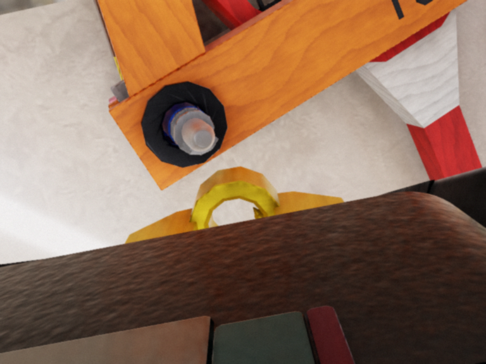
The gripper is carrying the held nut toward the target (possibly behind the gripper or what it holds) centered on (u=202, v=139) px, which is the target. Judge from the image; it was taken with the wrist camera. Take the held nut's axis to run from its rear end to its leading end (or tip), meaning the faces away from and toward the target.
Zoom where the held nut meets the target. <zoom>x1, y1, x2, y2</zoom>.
<zoom>150, 80, 360, 290</zoom>
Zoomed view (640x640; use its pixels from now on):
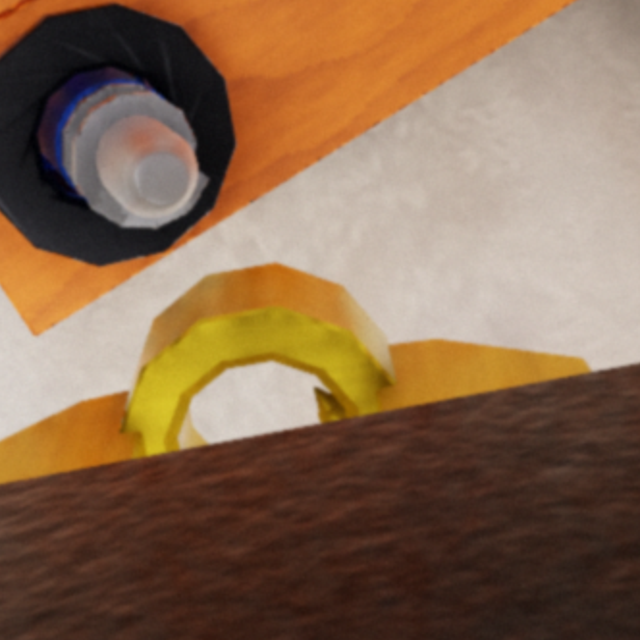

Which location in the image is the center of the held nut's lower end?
(265,390)

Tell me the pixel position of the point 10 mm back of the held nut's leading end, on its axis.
(265,430)

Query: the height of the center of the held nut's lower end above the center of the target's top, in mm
8.7 mm

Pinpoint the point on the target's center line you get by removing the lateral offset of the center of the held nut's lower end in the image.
(183,198)

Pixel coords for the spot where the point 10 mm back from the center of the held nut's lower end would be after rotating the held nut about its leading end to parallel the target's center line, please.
(299,427)

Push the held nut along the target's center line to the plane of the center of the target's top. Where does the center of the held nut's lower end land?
(239,361)

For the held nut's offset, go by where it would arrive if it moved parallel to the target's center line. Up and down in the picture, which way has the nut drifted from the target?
Down

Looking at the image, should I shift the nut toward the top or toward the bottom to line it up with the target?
Shift it toward the top of the image.

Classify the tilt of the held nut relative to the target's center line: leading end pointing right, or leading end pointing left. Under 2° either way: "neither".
right

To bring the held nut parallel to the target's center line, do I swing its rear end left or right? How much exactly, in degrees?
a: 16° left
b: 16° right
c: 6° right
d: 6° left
b
